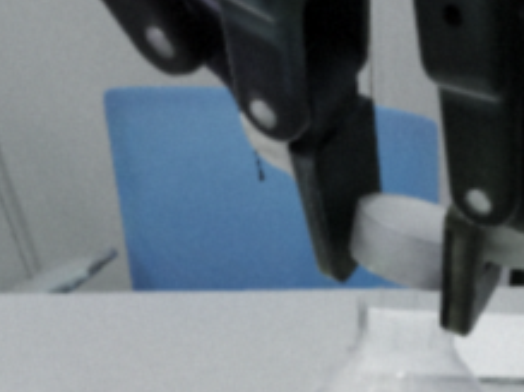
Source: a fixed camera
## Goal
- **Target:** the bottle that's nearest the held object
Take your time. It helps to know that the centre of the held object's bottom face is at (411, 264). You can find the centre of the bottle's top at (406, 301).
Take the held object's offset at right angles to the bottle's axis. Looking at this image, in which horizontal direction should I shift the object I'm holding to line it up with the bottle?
To the left.
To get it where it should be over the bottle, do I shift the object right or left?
left
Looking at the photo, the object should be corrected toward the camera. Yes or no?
Yes
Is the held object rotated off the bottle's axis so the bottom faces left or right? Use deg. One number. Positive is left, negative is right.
11
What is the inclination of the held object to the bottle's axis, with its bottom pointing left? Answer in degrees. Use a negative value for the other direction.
11
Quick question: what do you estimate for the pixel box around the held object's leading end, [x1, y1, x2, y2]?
[349, 239, 469, 294]
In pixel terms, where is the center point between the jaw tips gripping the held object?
(410, 279)
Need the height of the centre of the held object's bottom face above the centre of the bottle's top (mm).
8.3
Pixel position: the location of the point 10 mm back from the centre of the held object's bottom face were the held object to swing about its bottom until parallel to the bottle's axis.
(412, 223)
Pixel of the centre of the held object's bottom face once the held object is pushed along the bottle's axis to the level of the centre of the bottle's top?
(410, 297)
